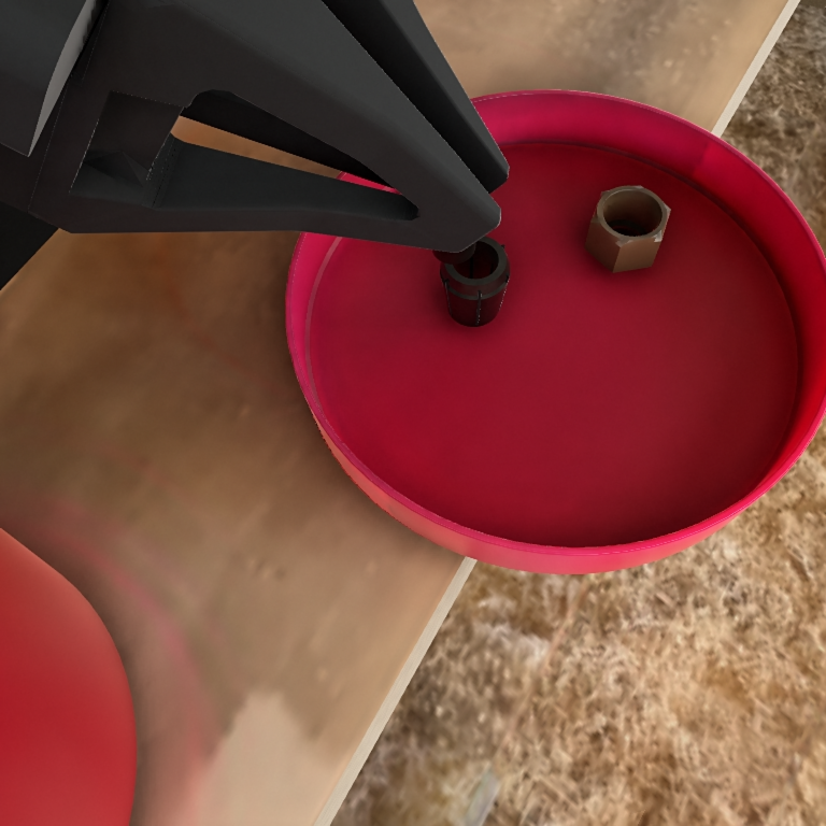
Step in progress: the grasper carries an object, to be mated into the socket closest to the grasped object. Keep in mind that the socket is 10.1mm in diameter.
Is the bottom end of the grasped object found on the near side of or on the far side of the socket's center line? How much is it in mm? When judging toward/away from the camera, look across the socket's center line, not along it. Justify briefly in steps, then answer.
Bottom at (453, 247), socket at (475, 259)
Gap along the axis ≈ 2.9 mm
Pushed straight in, it lands at (453, 255)
Its miss has a component of 4.2 px to the far side
Scale that way ≈ 3.73 px/mm
Offset = 4.2 / 3.73 = 1.1 mm
Final answer: 1.1 mm to the far side
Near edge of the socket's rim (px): (475, 279)
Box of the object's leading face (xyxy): [431, 228, 475, 265]
